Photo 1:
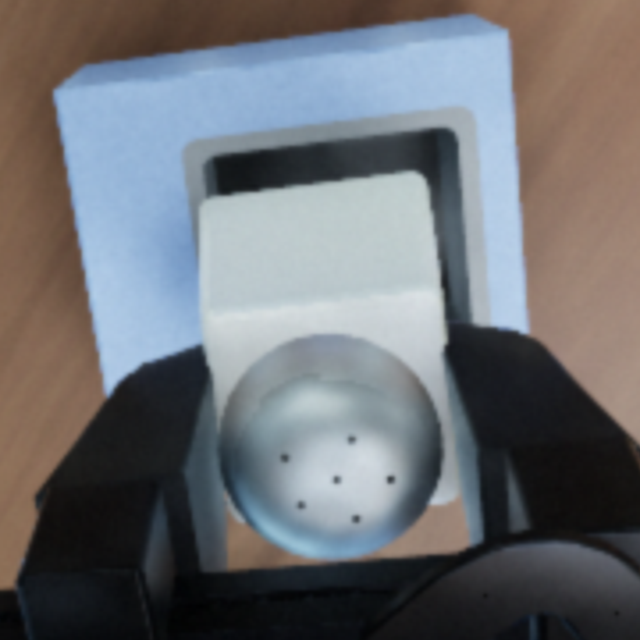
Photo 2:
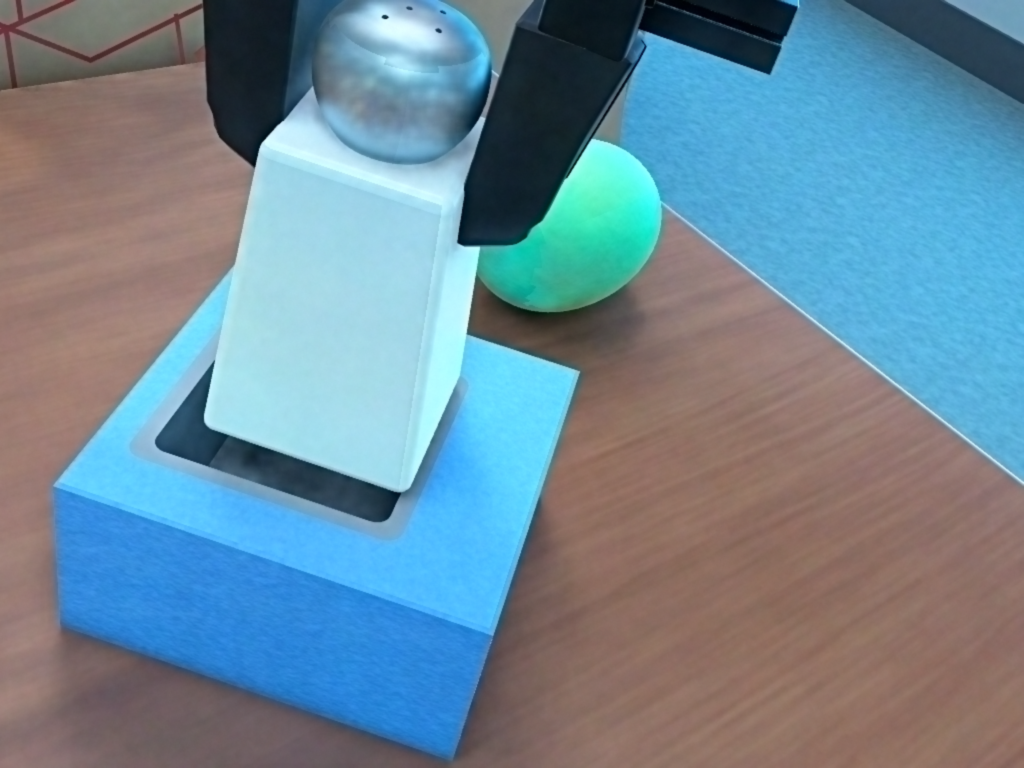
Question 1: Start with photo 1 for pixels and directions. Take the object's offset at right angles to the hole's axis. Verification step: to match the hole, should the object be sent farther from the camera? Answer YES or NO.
NO
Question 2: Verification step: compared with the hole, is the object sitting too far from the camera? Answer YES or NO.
YES
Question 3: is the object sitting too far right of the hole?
no
